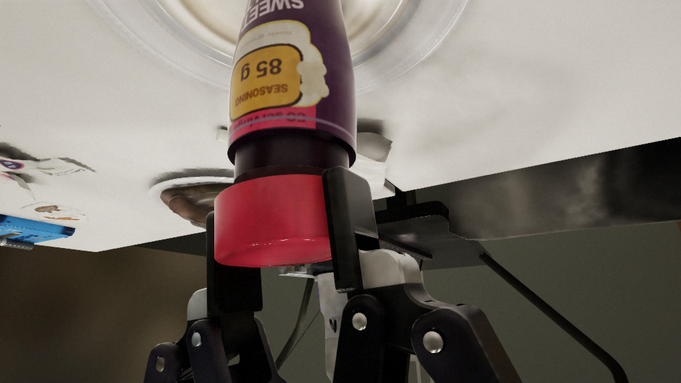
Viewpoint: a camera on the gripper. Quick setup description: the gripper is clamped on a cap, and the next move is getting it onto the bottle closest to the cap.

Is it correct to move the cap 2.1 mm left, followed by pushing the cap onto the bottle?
Not yet. That move goes the wrong way. Swing the cap's rear end 5 degrees left, pivoting on its leading end. Move the cap 2.1 mm right. Then push it straight on.
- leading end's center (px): (286, 200)
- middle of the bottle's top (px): (292, 187)
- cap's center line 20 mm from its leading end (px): (290, 255)
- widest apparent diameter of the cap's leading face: 140 px
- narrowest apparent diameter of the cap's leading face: 44 px
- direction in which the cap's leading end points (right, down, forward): [-0.12, -0.94, 0.32]
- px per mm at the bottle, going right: 2.7
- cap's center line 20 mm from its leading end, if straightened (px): (285, 255)
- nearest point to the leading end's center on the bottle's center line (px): (292, 200)
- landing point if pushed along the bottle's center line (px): (286, 188)
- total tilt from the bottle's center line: 5 degrees
